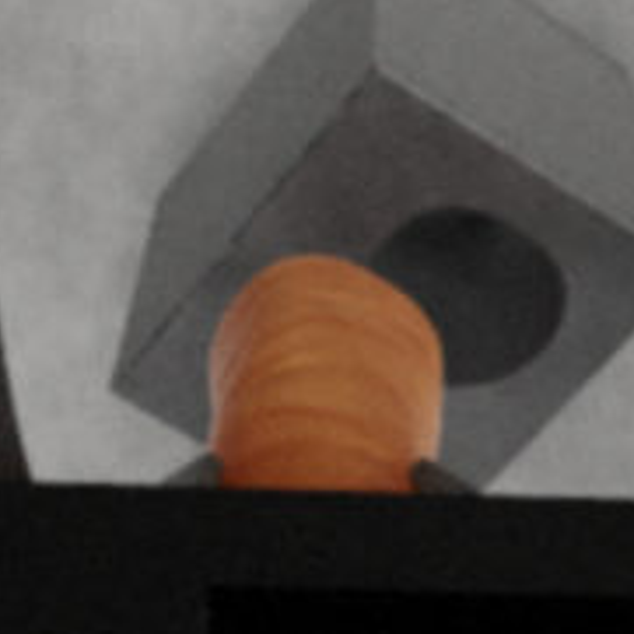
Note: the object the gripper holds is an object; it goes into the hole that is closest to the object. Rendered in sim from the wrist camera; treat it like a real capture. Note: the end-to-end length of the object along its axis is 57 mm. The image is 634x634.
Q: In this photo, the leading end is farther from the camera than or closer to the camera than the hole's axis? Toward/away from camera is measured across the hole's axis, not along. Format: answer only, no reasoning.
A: closer
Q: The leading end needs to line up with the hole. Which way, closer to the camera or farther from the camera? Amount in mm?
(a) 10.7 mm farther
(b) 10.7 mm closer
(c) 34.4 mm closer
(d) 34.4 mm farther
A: a
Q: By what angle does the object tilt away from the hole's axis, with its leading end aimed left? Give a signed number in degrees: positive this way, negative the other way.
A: 1
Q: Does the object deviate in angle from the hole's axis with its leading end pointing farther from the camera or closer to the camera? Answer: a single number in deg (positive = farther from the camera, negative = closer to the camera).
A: 5
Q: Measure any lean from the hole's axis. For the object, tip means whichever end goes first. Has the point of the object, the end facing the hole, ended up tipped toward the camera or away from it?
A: Away from it
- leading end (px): (321, 354)
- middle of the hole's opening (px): (456, 299)
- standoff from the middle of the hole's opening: 21.3 mm
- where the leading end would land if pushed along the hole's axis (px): (327, 241)
